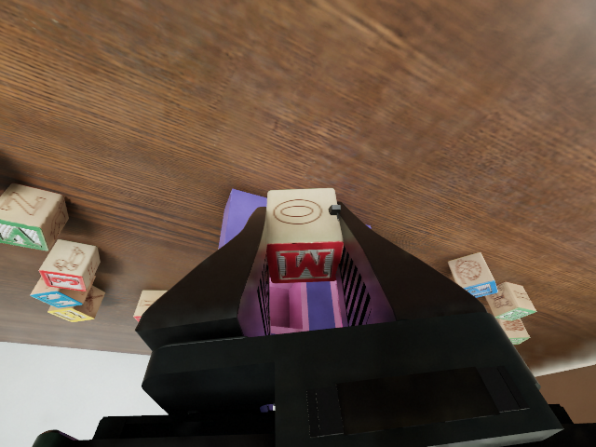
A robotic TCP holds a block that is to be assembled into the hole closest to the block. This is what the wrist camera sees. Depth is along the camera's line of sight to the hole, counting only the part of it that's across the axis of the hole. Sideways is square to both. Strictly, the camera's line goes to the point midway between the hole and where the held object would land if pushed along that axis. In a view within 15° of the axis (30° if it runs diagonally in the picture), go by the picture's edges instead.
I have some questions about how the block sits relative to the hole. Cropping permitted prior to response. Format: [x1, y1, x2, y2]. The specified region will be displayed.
[180, 160, 390, 370]
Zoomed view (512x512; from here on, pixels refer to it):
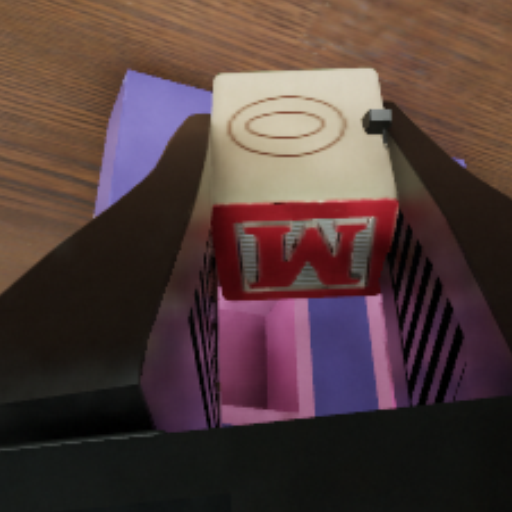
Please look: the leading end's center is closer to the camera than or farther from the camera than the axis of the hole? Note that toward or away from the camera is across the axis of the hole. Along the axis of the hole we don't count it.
Farther
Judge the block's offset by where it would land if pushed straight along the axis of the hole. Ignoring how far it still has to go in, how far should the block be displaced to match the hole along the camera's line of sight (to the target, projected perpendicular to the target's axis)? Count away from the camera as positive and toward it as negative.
-4.9 mm
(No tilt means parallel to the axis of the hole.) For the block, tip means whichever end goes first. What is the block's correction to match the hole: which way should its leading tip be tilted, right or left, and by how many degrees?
Left, 21.2 degrees
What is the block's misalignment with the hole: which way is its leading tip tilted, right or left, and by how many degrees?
Right, 21.2 degrees
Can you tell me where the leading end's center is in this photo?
(300, 232)
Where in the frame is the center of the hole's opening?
(233, 336)
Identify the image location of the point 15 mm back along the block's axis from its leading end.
(299, 185)
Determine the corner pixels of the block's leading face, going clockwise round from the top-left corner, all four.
(227, 176), (367, 170), (384, 296), (223, 302)
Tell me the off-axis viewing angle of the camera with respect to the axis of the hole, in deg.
31.2
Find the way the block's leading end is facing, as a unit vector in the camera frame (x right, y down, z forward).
[0.02, 0.65, 0.76]
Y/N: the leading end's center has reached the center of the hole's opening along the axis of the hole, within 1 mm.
No
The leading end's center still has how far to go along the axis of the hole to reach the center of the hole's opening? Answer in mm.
37.5 mm
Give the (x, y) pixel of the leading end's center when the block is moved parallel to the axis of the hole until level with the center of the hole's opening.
(233, 312)
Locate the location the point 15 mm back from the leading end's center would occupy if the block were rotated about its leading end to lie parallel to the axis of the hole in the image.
(334, 190)
